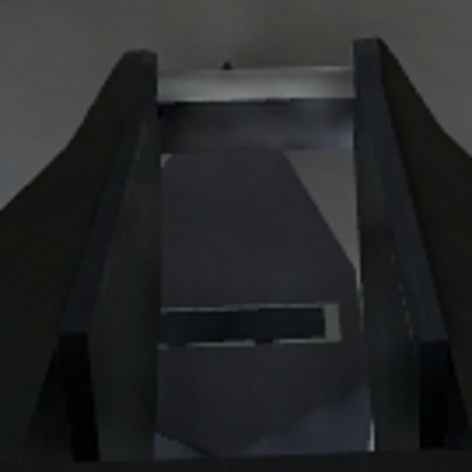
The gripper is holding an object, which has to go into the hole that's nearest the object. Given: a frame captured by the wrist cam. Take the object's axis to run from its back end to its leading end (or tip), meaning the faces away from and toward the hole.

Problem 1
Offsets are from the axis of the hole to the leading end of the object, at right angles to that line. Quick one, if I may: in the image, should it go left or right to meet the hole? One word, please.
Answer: left
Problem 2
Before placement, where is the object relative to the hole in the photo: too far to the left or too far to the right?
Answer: It's too far to the right.
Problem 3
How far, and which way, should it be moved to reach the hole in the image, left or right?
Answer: 6 mm left
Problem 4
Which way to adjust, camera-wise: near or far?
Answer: Near.
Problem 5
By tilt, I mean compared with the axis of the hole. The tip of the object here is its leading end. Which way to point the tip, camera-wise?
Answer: Toward the camera.
